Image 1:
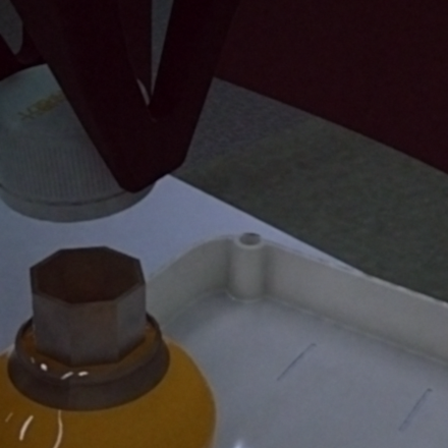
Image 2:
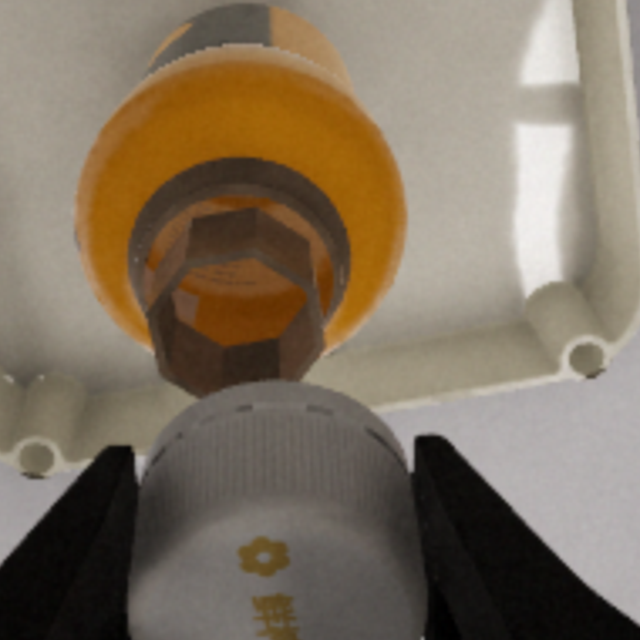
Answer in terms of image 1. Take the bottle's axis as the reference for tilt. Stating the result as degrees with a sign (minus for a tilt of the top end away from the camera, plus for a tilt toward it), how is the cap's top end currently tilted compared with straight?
+4°
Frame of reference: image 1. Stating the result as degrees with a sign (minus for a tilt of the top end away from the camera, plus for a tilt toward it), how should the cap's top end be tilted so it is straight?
-4°
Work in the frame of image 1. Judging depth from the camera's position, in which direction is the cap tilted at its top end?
Toward the camera's position
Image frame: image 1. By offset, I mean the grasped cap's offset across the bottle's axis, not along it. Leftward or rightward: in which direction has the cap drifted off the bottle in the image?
Leftward
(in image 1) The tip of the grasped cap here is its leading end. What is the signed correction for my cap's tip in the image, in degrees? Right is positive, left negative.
-5°
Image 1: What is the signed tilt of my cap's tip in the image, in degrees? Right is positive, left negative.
5°
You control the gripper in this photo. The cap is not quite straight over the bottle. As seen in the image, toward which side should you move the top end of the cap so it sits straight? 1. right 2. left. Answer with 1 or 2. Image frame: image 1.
1
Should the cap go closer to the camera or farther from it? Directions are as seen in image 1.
Farther
